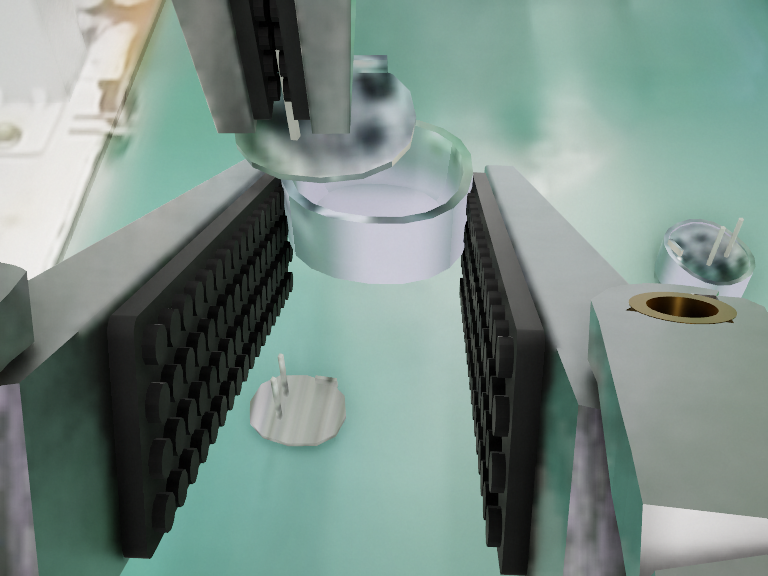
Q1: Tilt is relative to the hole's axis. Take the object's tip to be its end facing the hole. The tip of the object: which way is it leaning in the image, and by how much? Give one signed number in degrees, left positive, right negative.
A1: -2°

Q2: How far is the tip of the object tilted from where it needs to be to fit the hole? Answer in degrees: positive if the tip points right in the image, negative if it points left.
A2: +2°

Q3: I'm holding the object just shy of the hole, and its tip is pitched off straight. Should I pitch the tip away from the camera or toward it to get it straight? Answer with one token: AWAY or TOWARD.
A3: TOWARD

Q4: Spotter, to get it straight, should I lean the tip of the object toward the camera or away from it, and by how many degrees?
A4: Toward the camera, 10°

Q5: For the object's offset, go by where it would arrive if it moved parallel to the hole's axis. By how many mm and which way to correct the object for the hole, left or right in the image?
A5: 6.8 mm right

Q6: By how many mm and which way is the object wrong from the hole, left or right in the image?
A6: 6.8 mm left

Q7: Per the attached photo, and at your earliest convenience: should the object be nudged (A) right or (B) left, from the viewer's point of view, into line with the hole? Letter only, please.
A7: A

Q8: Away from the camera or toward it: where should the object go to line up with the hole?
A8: Away from it

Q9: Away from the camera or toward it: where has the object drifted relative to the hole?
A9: Toward it

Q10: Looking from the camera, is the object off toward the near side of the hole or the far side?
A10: Near side
